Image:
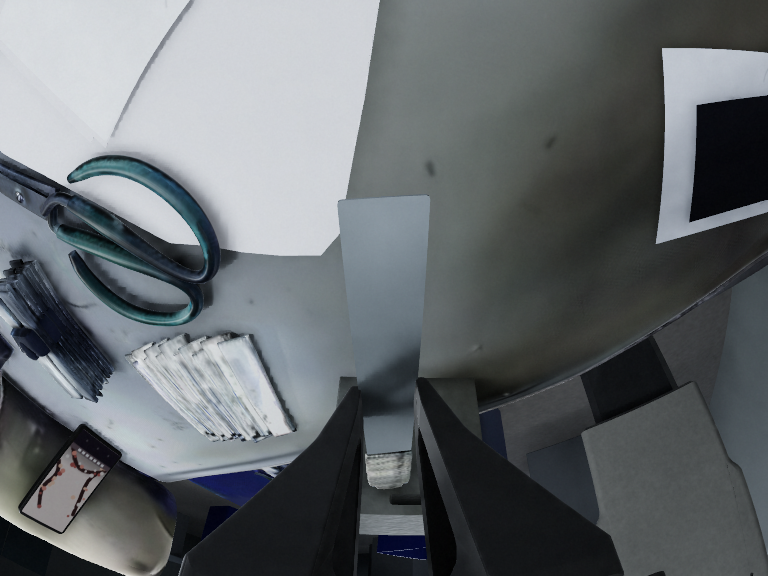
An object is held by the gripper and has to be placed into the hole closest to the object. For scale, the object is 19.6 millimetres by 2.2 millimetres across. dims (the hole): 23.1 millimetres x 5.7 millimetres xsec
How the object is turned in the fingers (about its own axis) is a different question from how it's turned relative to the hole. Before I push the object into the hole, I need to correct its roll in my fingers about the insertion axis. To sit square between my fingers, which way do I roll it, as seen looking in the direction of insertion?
Clockwise

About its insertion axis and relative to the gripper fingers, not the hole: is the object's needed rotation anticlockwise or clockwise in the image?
clockwise

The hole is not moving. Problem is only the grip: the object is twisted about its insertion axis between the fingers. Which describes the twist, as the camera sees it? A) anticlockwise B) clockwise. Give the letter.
A

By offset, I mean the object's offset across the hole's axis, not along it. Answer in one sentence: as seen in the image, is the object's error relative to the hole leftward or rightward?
Its error is leftward.

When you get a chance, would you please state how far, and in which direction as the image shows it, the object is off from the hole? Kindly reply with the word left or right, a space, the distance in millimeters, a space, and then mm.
left 12 mm

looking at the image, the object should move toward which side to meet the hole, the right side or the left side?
the right side

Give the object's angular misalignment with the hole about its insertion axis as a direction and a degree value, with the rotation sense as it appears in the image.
anticlockwise 7.6 deg

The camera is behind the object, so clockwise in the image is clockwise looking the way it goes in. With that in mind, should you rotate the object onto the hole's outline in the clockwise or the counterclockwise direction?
Rotate it in the clockwise direction.

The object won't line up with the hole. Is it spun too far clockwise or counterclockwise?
It's spun 7.6° too far counterclockwise.

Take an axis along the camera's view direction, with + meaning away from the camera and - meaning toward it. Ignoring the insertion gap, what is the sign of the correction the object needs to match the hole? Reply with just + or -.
-
